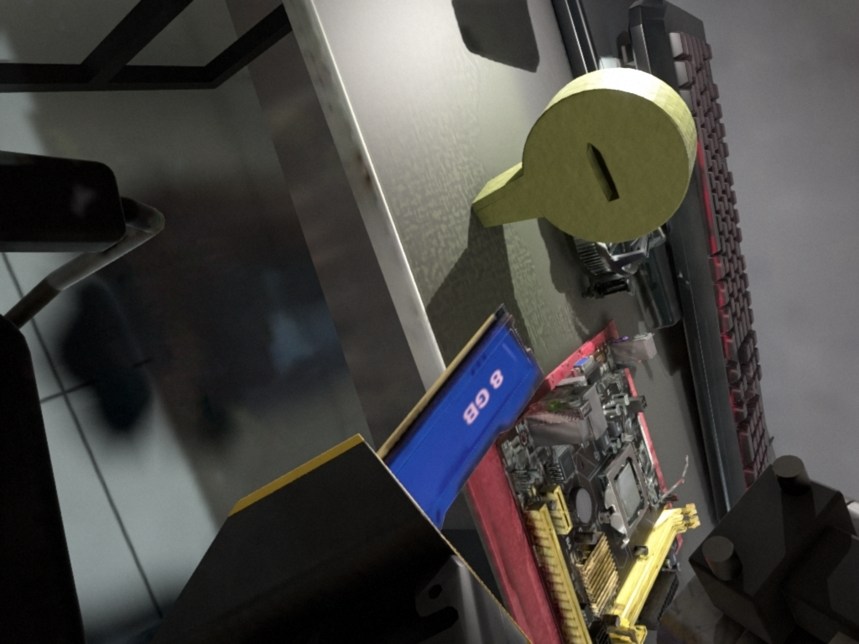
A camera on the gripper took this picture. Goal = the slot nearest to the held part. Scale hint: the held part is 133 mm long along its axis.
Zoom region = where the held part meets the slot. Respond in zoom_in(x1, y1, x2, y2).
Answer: zoom_in(359, 20, 859, 520)
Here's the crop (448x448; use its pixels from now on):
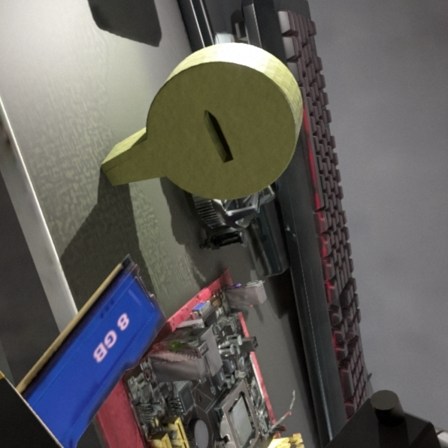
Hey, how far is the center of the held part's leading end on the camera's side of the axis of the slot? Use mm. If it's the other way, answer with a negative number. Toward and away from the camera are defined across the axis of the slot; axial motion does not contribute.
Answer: 0
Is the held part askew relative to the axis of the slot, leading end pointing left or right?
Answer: Right
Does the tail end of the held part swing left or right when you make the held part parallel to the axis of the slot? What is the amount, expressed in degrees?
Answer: 9° right
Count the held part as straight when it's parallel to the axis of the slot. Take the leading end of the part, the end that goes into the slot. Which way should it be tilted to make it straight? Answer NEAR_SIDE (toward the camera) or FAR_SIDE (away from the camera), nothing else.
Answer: FAR_SIDE
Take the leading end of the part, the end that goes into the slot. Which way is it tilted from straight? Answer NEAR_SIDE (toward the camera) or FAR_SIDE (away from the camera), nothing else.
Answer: NEAR_SIDE
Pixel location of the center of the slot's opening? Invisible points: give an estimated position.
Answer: (217,136)
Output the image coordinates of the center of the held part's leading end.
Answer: (145,286)
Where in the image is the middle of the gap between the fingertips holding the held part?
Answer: (31,440)
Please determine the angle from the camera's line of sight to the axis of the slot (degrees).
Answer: 28
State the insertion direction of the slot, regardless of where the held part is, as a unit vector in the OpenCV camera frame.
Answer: [0.40, -0.61, 0.69]
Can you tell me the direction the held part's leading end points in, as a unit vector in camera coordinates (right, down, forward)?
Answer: [0.55, -0.60, 0.57]
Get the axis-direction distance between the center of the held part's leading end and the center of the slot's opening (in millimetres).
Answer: 137
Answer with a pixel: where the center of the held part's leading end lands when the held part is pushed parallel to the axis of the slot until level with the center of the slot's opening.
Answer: (217,136)
